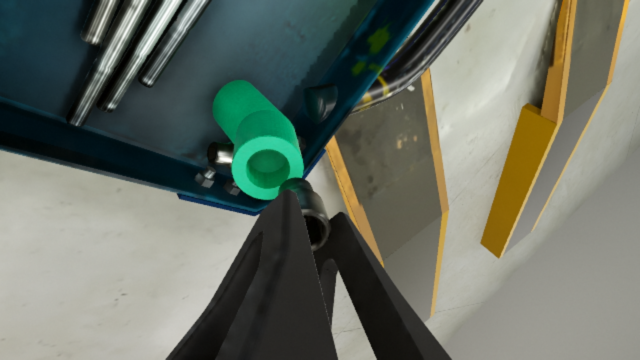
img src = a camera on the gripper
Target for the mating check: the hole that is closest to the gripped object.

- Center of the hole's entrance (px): (268, 169)
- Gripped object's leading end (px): (295, 192)
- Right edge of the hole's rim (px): (290, 167)
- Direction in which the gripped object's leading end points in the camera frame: [-0.17, -0.47, 0.87]

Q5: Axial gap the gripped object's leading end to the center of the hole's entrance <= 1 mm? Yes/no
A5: No
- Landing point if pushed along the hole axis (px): (290, 168)

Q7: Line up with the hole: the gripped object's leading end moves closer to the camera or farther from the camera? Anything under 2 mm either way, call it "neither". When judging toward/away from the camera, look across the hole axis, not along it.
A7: neither

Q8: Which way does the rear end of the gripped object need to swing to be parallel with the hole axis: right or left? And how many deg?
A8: Left, 1.0°
